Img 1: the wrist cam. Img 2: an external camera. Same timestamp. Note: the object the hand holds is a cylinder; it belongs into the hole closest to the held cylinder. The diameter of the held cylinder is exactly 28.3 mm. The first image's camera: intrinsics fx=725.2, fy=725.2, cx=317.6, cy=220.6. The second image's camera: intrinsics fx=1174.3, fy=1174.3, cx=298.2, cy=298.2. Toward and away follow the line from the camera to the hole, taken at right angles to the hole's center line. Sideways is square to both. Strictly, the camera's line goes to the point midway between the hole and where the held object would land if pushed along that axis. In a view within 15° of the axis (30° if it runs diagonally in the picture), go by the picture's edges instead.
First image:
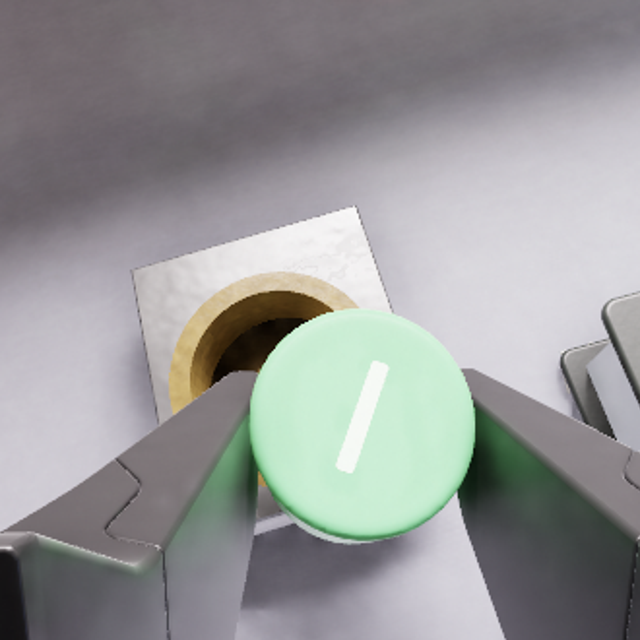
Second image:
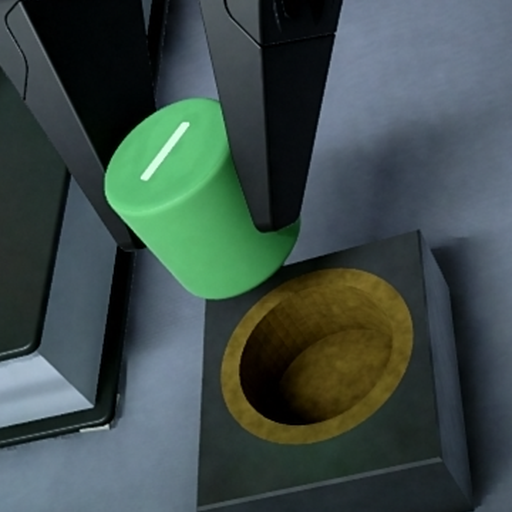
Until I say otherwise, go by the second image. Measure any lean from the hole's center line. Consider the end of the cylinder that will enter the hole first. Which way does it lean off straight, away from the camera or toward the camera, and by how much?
Toward the camera, 5°
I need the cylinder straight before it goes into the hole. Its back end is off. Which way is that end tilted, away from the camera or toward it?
Away from the camera.
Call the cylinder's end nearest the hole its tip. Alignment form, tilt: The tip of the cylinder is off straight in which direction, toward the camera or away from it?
The tip is off straight by 5° toward the camera.
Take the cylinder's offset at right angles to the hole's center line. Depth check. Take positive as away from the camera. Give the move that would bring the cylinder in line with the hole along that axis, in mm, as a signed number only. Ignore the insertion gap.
-22
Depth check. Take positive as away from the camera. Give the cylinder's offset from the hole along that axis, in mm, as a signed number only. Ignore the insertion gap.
+22
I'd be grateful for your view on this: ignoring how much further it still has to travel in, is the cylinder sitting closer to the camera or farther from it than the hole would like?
farther
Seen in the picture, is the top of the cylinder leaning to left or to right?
left
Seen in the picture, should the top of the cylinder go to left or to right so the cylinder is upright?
right
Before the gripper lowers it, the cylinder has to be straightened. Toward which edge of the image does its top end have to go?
Right
